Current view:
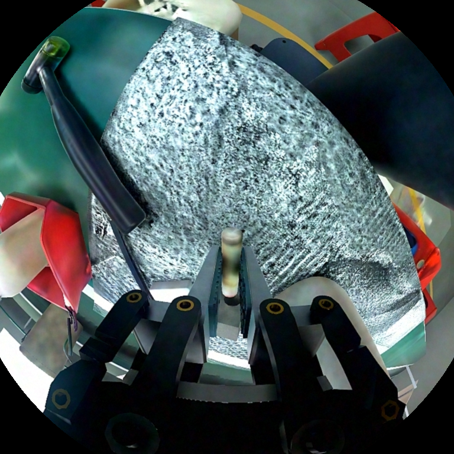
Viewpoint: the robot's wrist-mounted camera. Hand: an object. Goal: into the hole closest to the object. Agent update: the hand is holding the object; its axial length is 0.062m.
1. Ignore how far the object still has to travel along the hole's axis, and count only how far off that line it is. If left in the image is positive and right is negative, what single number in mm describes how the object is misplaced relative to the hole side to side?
+2.7 mm
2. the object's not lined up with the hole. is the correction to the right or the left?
to the right
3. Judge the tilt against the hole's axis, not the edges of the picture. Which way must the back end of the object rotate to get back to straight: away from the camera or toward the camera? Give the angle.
Away from the camera, 8°
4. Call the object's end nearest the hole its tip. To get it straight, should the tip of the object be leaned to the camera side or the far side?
Lean it 8° to the camera side.
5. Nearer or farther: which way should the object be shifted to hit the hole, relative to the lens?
Nearer
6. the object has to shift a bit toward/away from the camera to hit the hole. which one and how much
toward, 6.7 mm
